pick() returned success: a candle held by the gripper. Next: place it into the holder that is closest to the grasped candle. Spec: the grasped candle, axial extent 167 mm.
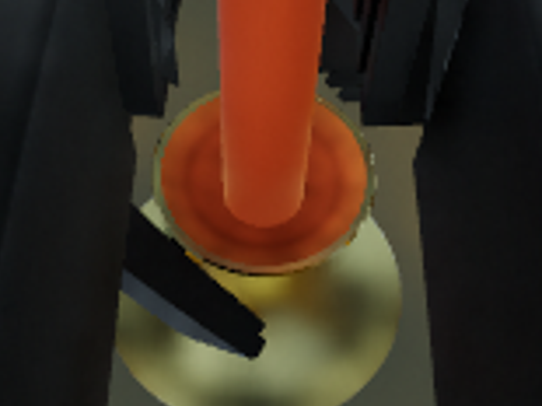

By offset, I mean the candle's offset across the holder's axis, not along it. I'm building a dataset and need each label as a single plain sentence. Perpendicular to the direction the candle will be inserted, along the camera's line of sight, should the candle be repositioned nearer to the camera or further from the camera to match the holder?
It should be repositioned further from the camera.

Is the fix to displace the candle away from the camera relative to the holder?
Yes

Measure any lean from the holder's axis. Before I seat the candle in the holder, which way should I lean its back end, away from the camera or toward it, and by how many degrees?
Toward the camera, by 3 degrees.

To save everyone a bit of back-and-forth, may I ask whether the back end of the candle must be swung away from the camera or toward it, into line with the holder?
Toward
